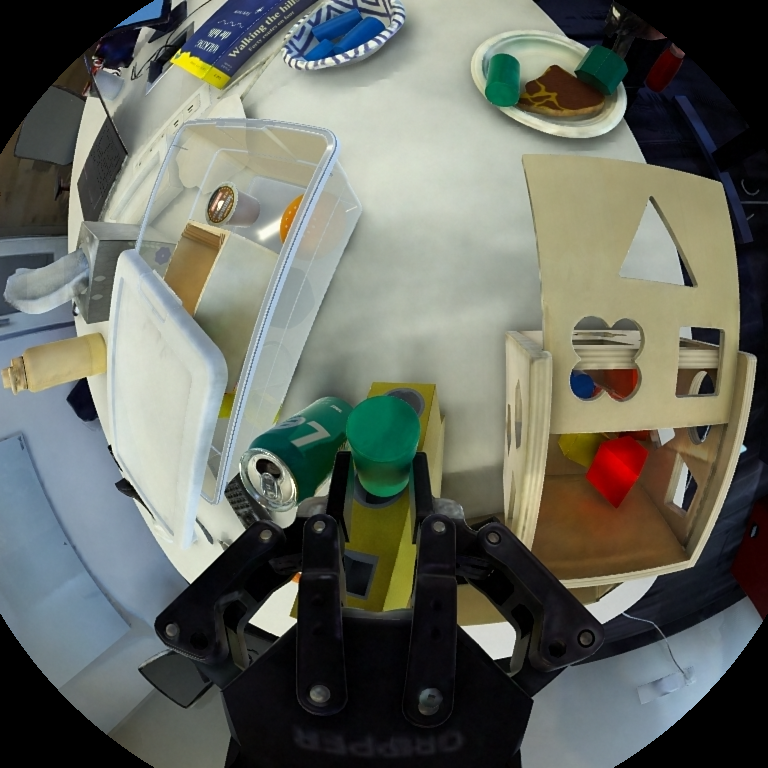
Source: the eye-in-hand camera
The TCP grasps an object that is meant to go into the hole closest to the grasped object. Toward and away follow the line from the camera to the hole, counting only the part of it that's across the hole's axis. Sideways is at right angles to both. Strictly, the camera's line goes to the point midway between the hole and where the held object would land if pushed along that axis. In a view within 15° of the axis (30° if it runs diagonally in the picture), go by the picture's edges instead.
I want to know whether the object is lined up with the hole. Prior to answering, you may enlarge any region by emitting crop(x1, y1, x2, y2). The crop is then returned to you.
crop(280, 370, 480, 570)
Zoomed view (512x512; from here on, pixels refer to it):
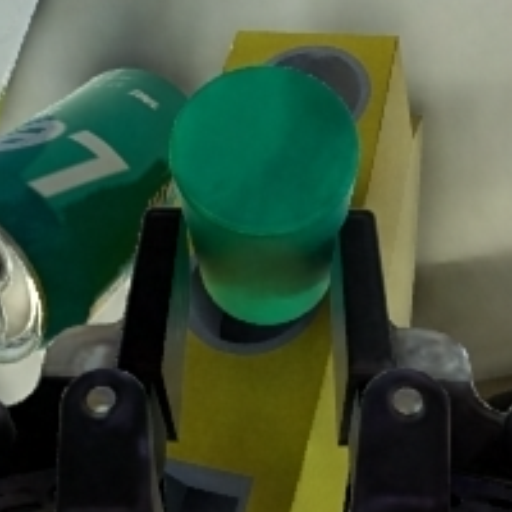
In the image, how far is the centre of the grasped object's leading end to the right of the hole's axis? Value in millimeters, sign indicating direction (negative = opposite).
5.5
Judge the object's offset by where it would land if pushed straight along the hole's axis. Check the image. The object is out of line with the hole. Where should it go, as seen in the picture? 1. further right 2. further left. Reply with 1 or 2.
2
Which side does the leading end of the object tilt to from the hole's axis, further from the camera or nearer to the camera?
further
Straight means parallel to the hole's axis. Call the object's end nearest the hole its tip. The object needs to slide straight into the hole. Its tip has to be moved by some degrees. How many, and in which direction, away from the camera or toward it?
14 degrees, toward the camera.
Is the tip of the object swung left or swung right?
It's swung left.
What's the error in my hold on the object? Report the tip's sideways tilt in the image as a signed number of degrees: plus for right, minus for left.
-6°
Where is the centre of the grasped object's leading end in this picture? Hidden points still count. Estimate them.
[267, 261]
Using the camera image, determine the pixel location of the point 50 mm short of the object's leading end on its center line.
[263, 169]
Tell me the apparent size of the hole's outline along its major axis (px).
130 px
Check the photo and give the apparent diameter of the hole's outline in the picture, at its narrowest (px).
112 px
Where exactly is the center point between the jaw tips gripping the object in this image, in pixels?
[259, 240]
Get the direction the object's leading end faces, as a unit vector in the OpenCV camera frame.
[0.01, 0.56, 0.83]
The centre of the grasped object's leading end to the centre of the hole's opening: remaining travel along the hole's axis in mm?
9.6 mm
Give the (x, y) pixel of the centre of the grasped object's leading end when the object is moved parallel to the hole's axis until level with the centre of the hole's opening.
[276, 279]
